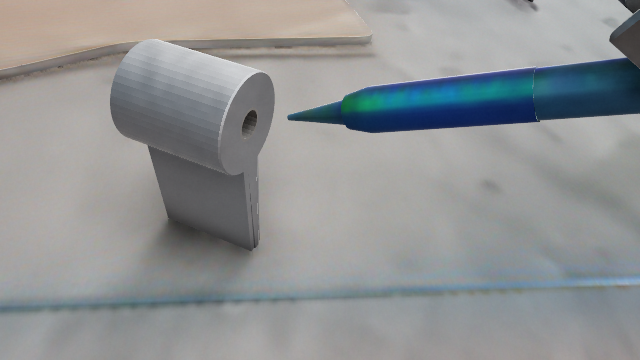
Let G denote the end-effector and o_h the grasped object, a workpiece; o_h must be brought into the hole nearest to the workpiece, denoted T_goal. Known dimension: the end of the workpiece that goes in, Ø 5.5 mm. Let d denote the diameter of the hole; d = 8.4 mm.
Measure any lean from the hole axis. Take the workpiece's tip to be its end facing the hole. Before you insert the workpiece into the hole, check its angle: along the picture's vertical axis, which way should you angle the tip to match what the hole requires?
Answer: Up
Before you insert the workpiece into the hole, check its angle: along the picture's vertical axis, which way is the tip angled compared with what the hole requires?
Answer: Down
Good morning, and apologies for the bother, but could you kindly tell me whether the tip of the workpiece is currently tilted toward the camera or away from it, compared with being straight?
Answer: Away
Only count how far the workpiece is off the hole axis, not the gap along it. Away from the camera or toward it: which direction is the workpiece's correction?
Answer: Away from the camera.
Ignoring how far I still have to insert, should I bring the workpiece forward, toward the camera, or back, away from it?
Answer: I should bring it back.
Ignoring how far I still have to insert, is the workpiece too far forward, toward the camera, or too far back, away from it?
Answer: It's too far forward.
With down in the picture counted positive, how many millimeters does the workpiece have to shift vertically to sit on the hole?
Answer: 5.2 mm
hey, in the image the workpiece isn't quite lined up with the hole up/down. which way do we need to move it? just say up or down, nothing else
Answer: down
